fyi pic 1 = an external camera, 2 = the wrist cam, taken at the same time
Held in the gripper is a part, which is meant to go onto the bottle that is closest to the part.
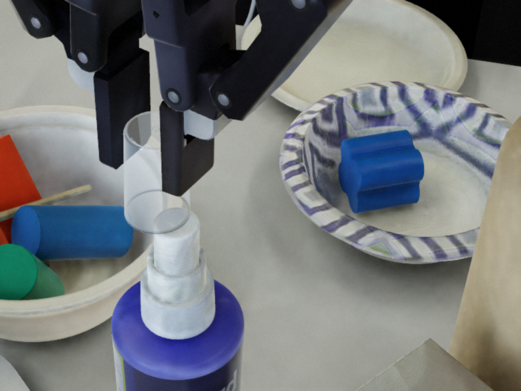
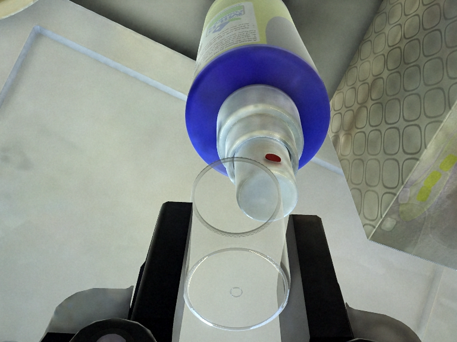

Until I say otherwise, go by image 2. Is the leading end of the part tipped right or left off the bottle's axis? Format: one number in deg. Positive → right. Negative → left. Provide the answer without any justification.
0
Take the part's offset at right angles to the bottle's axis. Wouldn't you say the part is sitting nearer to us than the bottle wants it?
Yes
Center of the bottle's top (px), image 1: [176, 222]
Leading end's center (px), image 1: [157, 211]
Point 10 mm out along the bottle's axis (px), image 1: [176, 201]
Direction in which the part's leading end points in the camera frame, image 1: [-0.05, 0.74, 0.67]
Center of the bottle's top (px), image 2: [267, 197]
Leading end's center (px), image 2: [236, 197]
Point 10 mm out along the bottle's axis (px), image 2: [270, 219]
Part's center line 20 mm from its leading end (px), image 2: [236, 242]
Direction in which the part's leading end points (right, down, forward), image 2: [0.01, -0.44, 0.90]
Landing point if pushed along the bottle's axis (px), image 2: [236, 195]
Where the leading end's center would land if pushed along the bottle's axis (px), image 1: [157, 213]
